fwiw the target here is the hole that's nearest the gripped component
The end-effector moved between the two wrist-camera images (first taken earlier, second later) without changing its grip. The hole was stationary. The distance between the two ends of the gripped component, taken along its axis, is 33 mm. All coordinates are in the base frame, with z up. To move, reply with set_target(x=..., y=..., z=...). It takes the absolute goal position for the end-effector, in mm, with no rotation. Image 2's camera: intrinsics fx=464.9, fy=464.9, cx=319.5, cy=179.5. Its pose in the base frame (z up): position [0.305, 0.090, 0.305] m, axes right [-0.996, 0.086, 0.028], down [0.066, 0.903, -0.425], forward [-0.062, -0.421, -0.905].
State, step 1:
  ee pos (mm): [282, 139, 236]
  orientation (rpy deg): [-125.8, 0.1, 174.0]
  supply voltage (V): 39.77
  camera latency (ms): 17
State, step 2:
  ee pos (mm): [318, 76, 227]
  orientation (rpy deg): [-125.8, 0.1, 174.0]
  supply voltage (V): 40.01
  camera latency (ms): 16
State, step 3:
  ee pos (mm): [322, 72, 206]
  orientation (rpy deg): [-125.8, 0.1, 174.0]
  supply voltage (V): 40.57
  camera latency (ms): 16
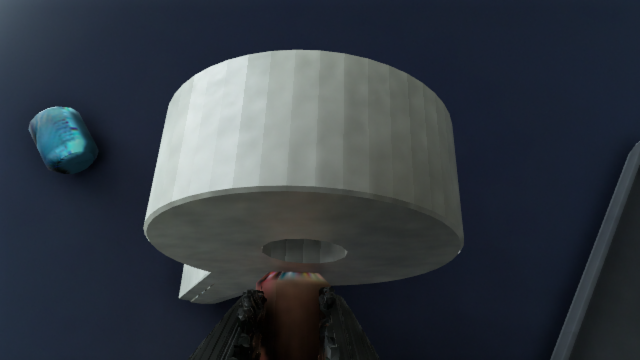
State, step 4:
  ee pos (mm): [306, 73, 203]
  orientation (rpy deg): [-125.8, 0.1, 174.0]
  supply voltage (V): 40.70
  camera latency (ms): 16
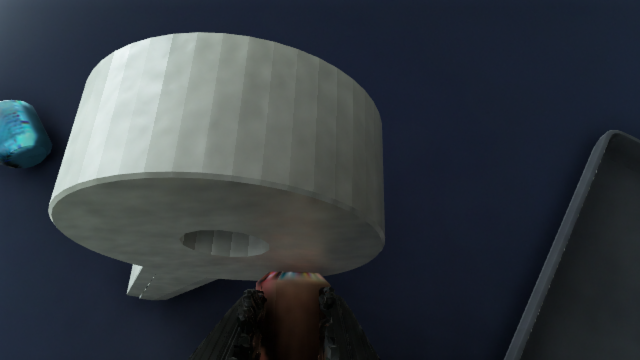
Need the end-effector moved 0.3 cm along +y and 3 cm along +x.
set_target(x=336, y=76, z=203)
